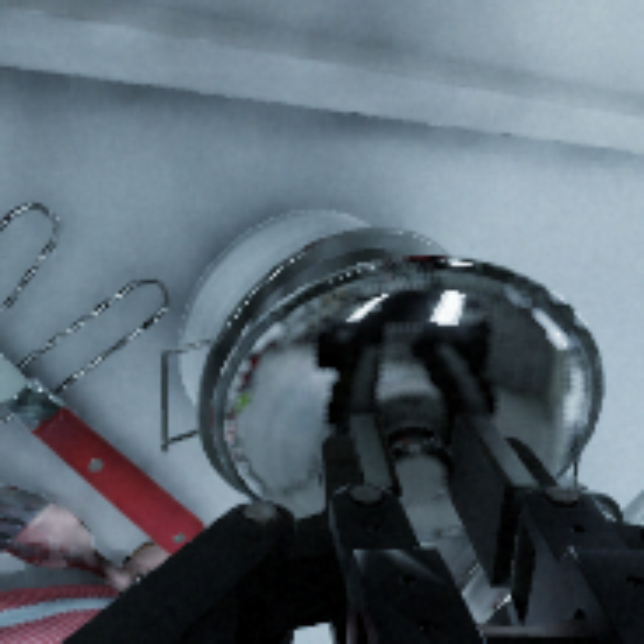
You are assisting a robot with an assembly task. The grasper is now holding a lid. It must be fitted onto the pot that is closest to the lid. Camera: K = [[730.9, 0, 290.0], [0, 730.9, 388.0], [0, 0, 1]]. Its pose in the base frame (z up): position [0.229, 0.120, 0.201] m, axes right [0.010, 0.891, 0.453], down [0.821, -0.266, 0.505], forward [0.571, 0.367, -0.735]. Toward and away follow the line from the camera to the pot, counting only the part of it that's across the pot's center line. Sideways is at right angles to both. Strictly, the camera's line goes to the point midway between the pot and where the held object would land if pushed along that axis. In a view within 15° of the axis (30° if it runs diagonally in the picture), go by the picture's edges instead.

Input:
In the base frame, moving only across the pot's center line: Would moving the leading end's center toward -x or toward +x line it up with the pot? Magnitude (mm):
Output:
+x, 19.6 mm

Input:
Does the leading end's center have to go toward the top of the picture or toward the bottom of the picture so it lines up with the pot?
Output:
Down

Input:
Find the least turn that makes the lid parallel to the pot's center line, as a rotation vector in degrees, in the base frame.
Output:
[-26, -6, 0]

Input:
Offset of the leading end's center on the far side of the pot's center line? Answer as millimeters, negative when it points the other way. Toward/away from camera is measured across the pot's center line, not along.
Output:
-22.7

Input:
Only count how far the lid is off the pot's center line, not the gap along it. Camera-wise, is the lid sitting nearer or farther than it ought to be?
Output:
nearer

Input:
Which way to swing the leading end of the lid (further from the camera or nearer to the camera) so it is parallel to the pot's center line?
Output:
Nearer

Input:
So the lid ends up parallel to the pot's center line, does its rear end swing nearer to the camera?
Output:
No

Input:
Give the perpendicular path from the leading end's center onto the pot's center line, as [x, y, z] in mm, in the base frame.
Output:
[19.6, 11.8, 0.0]
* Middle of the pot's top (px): (347, 381)
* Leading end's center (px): (404, 420)
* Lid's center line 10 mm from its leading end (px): (409, 449)
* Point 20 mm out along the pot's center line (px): (382, 415)
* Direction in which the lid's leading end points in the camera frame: [-0.01, -0.65, 0.76]
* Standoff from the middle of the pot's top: 45.8 mm
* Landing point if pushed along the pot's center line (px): (315, 336)
